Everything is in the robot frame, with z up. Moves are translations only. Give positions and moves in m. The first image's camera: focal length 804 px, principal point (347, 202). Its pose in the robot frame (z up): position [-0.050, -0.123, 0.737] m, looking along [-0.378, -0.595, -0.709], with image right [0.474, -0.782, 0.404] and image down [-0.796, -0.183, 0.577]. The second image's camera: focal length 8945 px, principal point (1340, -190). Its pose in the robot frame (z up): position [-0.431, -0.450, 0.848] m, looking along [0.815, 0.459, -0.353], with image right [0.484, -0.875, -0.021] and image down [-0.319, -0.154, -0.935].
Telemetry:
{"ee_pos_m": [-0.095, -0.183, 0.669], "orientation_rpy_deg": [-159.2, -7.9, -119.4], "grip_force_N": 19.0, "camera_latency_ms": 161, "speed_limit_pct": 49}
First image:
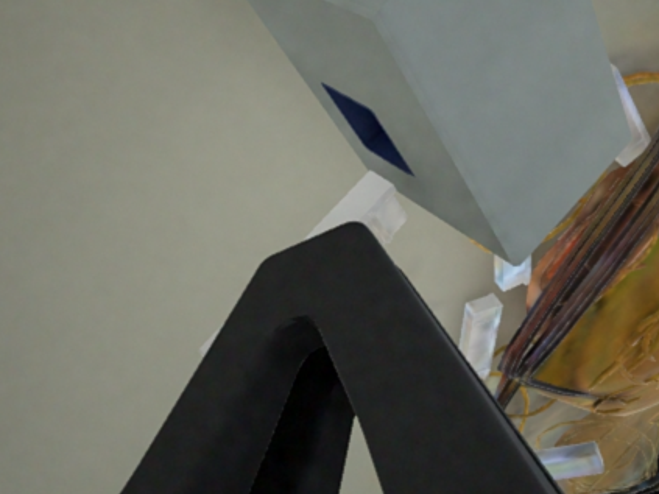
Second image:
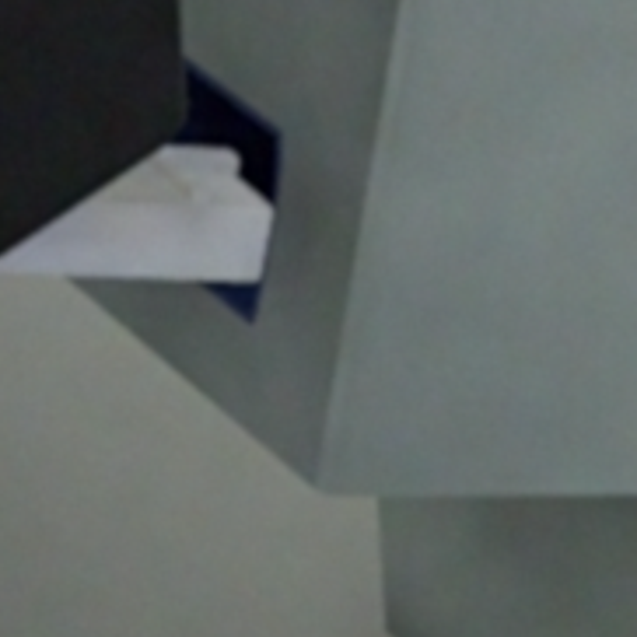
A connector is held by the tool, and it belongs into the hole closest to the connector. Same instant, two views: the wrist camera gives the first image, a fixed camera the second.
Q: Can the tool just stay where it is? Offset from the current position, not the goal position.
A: [0.000, 0.000, 0.000]
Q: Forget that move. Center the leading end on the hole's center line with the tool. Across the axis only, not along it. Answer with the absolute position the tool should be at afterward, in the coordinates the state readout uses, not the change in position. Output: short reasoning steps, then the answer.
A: Now at [-0.095, -0.183, 0.669]
Move by [0.004, 0.008, -0.002]
x: -0.095 + 0.004 = -0.091
y: -0.183 + 0.008 = -0.175
z: 0.669 - 0.002 = 0.667
Answer: [-0.091, -0.175, 0.667]
